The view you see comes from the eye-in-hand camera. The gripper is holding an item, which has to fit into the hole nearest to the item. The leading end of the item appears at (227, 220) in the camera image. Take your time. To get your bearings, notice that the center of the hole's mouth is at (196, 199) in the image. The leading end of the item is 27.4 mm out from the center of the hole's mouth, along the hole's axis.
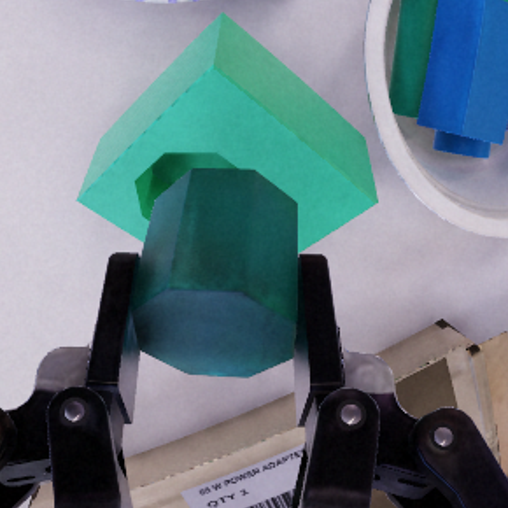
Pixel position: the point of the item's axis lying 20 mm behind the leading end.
(220, 276)
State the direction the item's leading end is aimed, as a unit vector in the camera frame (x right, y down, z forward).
[0.10, -0.69, 0.72]
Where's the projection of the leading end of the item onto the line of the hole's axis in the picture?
(186, 260)
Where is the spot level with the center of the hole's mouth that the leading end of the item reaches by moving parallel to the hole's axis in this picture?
(232, 159)
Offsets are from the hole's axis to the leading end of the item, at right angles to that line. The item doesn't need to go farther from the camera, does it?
Yes, it does.
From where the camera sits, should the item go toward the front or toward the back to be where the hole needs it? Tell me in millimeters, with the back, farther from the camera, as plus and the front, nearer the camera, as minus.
+19.6 mm
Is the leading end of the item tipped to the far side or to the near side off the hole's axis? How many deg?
near side, 0.8°
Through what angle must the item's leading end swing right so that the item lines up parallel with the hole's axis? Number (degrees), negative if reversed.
-1.3
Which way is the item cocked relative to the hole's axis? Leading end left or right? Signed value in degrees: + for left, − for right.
-1.3
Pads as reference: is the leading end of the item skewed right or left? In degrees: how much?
right, 4.8°
